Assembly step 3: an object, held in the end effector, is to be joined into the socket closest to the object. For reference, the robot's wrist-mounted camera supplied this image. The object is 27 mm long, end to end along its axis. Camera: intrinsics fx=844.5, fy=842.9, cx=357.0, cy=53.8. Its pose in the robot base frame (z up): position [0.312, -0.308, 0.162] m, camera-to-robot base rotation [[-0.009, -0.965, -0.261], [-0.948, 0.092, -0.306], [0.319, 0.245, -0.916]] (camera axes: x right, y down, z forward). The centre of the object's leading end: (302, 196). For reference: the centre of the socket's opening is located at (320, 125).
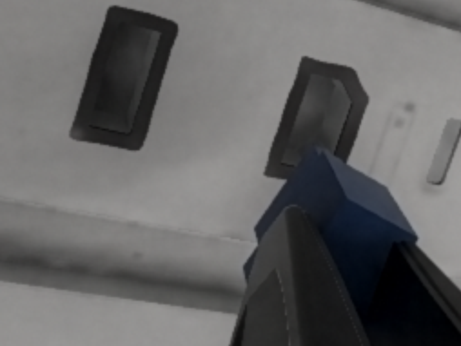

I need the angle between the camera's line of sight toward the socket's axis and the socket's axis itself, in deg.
25 degrees
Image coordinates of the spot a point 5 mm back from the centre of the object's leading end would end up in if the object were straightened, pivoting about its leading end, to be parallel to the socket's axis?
(311, 209)
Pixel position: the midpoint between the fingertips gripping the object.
(327, 230)
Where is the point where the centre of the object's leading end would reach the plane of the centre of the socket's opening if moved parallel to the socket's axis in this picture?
(270, 147)
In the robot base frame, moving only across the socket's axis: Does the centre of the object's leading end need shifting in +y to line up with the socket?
No
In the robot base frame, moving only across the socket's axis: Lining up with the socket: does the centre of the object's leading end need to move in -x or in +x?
+x
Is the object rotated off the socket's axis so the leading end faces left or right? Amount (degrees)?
Right, 5 degrees
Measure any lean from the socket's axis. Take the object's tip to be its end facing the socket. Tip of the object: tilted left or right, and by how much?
Right by 5°
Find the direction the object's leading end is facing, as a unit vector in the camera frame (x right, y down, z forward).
[-0.23, -0.26, 0.94]
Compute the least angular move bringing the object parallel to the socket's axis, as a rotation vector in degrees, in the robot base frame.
[5, 1, 0]
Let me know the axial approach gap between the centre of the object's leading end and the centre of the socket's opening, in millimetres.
23.3 mm
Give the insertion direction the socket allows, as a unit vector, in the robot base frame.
[0.00, 0.00, -1.00]
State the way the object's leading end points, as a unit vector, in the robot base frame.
[0.01, -0.09, -1.00]
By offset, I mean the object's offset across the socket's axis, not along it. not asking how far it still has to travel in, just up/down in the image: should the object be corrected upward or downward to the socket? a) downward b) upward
b
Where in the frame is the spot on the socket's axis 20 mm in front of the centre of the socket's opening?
(353, 163)
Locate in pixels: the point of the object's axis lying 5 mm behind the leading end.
(308, 210)
